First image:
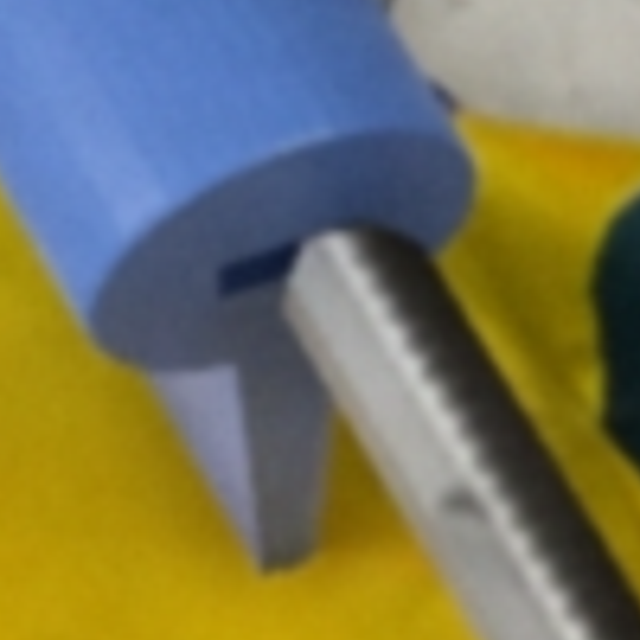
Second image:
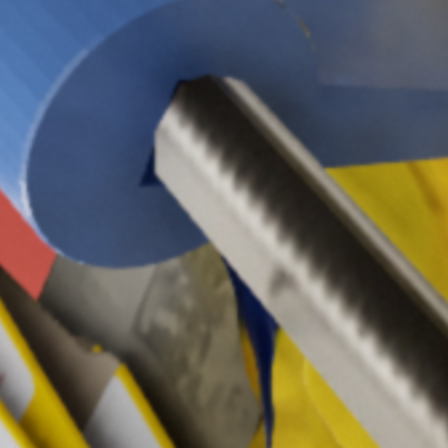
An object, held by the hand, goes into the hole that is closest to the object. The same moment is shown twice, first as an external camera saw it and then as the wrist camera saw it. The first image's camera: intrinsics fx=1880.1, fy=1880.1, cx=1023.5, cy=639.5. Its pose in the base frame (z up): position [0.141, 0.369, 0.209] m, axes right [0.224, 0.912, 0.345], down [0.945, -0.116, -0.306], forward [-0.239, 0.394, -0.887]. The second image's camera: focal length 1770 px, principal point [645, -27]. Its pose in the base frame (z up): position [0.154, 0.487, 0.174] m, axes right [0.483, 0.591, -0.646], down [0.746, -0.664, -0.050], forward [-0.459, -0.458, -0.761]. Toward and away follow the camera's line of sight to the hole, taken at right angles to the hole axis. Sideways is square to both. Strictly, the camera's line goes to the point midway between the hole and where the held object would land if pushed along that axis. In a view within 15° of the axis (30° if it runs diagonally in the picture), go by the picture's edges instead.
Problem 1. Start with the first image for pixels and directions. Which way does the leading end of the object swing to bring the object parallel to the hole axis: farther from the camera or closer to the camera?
Closer
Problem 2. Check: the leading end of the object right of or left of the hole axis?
Right
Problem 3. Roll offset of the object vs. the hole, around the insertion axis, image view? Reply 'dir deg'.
cw 8
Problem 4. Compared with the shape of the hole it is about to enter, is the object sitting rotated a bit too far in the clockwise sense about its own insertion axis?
Yes
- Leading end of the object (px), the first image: [336, 246]
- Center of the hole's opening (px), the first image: [293, 257]
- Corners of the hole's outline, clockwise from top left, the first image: [217, 268], [366, 215], [364, 247], [220, 299]
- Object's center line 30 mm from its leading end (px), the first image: [541, 588]
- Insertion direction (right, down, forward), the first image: [-0.53, -0.85, 0.09]
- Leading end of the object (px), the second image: [185, 111]
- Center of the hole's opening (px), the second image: [180, 133]
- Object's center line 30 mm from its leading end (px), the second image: [358, 309]
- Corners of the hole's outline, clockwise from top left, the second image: [177, 80], [221, 80], [182, 184], [139, 186]
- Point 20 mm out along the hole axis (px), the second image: [299, 256]
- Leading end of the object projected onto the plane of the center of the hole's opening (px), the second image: [181, 106]
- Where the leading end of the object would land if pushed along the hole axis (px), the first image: [330, 237]
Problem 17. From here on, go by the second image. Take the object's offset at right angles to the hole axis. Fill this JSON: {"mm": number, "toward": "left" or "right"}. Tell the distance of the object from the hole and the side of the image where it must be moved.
{"mm": 1.7, "toward": "left"}
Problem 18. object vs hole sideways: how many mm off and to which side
1.7 mm, right
